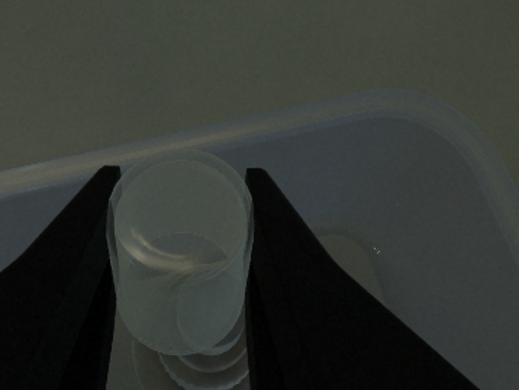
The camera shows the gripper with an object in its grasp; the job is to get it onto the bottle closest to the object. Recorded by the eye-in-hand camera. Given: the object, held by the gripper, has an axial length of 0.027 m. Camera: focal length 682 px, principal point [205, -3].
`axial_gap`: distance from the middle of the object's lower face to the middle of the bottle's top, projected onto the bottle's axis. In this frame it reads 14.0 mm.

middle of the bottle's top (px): [212, 305]
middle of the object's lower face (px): [180, 288]
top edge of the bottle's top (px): [212, 266]
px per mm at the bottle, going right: 5.4
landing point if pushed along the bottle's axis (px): [181, 303]
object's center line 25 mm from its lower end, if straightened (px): [179, 250]
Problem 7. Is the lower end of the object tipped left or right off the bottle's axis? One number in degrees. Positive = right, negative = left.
0
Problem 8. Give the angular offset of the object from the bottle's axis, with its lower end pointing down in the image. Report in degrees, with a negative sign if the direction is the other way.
11
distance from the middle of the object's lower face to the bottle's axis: 6 mm
